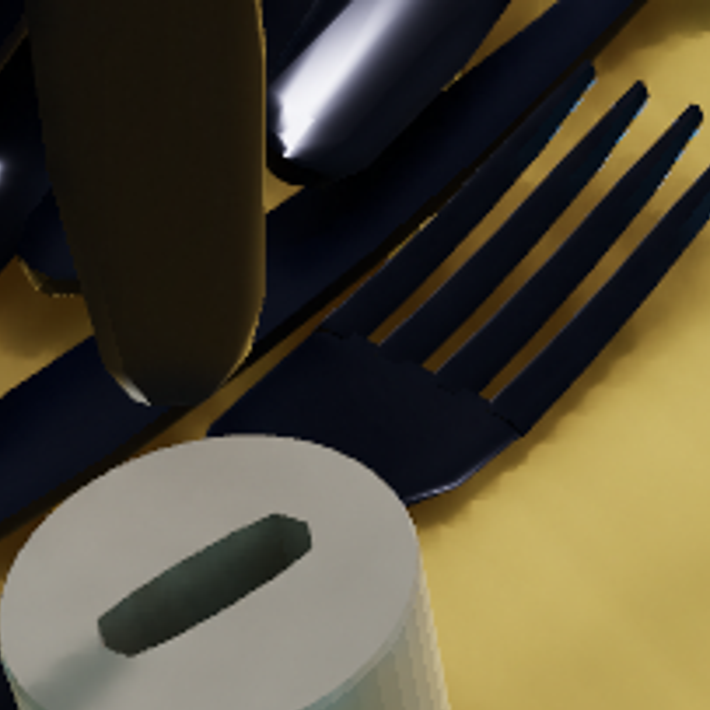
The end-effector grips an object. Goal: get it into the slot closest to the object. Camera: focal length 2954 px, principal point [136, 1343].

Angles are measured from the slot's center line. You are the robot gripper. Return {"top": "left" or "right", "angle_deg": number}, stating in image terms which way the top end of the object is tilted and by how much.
{"top": "right", "angle_deg": 4}

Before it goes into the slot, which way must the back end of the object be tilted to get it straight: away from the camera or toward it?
The back end must be tilted 6° away from the camera.

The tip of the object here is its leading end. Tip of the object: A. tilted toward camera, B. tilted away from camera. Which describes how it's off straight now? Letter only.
B

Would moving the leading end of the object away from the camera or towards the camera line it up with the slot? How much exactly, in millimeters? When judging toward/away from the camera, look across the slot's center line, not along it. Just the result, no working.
3 mm towards
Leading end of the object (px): [195, 386]
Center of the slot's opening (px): [204, 584]
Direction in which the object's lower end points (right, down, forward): [0.14, 0.45, 0.88]
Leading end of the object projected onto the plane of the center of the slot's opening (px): [234, 543]
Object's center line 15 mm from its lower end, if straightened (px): [142, 174]
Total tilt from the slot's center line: 7°
